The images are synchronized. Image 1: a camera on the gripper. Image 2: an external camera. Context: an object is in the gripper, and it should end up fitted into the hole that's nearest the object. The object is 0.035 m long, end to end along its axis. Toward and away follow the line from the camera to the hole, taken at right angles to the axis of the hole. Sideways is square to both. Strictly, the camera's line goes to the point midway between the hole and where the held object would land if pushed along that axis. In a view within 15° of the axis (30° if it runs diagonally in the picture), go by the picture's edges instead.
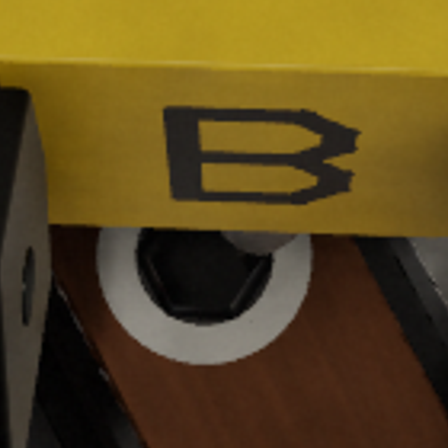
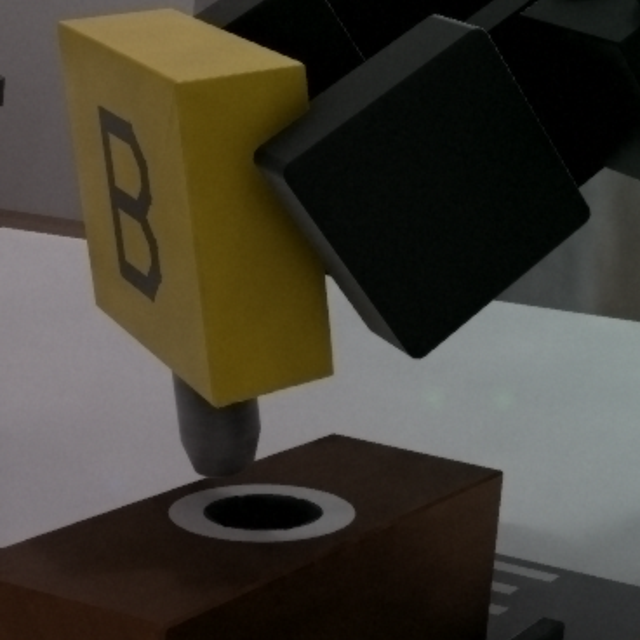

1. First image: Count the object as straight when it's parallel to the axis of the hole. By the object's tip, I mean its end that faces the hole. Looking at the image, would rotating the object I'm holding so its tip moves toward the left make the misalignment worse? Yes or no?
No
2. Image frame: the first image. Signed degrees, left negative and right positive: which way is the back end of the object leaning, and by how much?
-3°
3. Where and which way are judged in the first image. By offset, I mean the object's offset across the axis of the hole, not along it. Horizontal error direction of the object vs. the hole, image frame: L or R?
R
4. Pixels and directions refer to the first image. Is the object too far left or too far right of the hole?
right
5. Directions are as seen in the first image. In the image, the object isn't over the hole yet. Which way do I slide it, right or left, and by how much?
Left, 3.4 mm
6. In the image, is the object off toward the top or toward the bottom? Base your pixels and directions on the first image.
Top
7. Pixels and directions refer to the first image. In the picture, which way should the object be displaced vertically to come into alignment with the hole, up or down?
Down
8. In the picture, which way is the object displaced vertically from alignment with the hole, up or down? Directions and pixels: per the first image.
Up
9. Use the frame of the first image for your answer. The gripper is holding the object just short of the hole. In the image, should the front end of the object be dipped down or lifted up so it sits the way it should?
up
